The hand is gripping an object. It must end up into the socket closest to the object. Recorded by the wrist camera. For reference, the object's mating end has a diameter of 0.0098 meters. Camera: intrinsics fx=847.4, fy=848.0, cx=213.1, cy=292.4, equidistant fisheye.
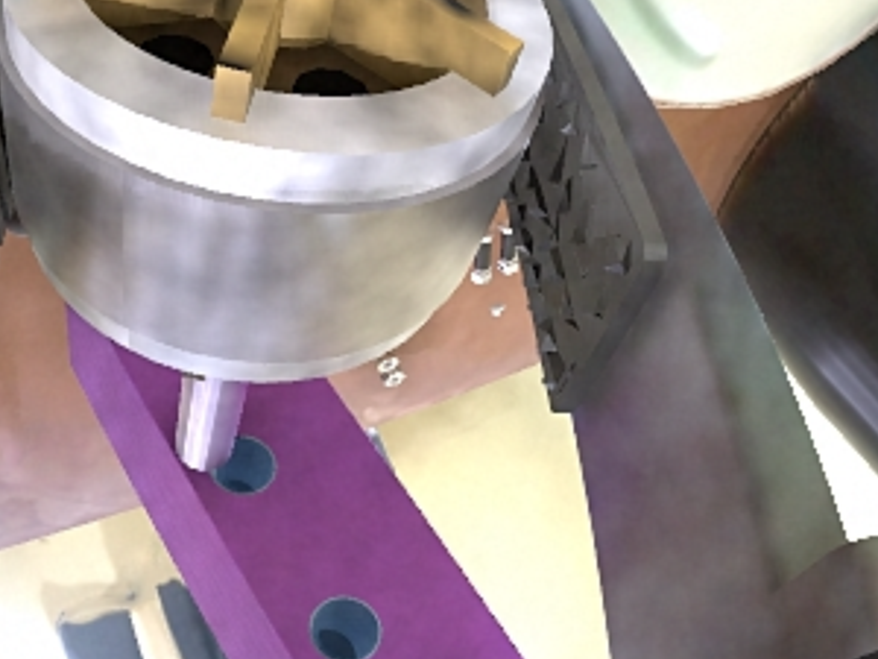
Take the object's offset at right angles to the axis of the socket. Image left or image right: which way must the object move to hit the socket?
Image right

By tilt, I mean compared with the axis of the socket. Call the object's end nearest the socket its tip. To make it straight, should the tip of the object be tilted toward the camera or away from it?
The tip should be tilted 4° toward the camera.

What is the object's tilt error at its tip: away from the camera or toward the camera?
The tip is off by 4° away from the camera.

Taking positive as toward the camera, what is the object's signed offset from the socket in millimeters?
+2.9 mm

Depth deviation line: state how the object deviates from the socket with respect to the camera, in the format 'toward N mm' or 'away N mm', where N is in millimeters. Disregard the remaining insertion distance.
toward 2.9 mm
